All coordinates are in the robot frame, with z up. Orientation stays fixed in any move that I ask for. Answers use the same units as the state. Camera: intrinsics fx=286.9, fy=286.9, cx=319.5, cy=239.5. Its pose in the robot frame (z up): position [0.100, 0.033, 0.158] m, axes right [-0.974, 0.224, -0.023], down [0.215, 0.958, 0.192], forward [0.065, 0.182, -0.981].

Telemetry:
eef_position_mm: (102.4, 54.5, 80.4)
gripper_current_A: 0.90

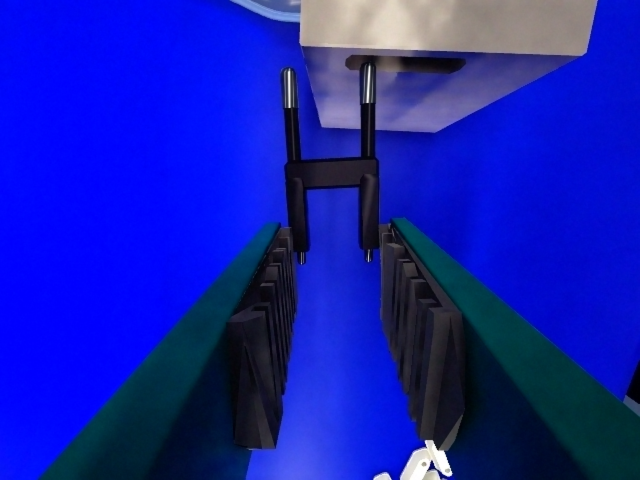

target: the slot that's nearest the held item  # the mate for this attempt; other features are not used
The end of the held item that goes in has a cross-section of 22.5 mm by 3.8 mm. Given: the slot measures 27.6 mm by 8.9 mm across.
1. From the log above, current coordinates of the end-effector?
(102.4, 54.5, 80.4)

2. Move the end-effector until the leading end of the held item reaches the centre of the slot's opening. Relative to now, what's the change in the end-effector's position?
(-17.7, 3.7, -1.5)
